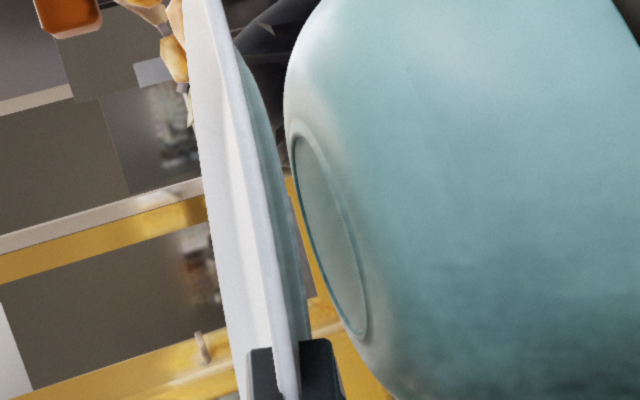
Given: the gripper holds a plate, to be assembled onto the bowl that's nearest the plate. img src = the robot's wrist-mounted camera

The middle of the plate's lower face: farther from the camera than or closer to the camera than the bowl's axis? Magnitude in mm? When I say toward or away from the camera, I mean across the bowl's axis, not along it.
Farther, 2.2 mm
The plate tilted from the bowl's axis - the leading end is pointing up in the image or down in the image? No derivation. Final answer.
Down
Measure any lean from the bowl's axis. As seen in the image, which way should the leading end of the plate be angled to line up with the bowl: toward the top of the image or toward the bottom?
top
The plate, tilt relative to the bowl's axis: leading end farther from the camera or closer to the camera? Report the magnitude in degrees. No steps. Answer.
Farther, 1°
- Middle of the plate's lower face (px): [269, 260]
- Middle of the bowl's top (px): [325, 234]
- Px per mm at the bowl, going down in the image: 3.1
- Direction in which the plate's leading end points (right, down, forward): [0.97, -0.16, 0.20]
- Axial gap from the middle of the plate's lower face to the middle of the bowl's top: 19.4 mm
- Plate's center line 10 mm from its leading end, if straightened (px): [240, 270]
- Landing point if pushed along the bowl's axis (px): [326, 242]
